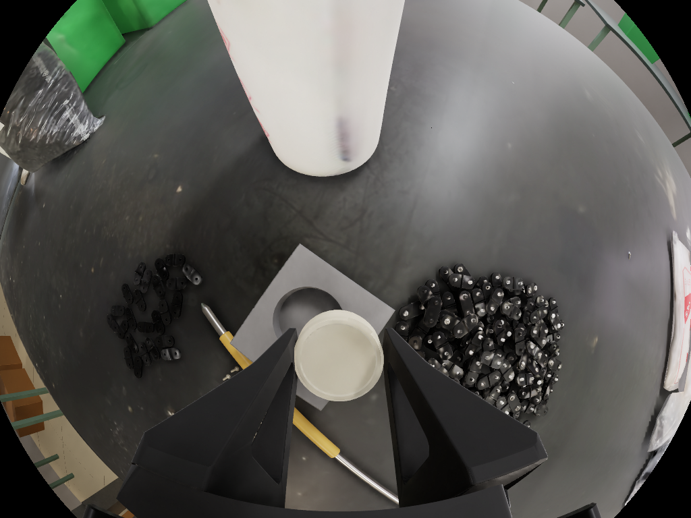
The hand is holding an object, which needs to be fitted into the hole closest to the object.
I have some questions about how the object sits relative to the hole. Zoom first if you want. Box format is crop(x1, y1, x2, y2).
crop(220, 230, 420, 430)
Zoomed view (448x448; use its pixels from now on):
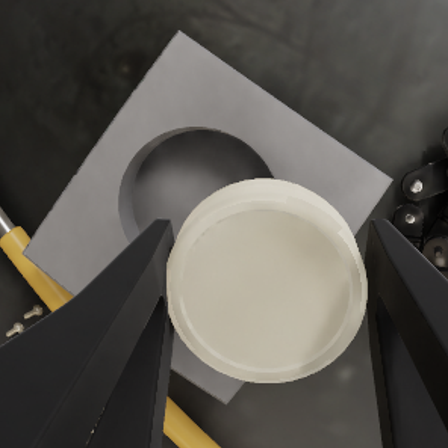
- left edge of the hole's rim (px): (117, 204)
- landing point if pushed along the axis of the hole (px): (268, 248)

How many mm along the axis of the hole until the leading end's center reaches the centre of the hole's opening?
Hard to tell when looking along the axis: about 20 to 36 mm. A look from the side would help.
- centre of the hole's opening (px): (198, 207)
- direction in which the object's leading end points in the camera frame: [-0.01, 0.15, 0.99]

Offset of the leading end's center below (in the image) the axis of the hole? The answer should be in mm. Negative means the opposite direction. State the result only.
+10.9
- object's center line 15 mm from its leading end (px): (265, 281)
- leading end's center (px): (266, 266)
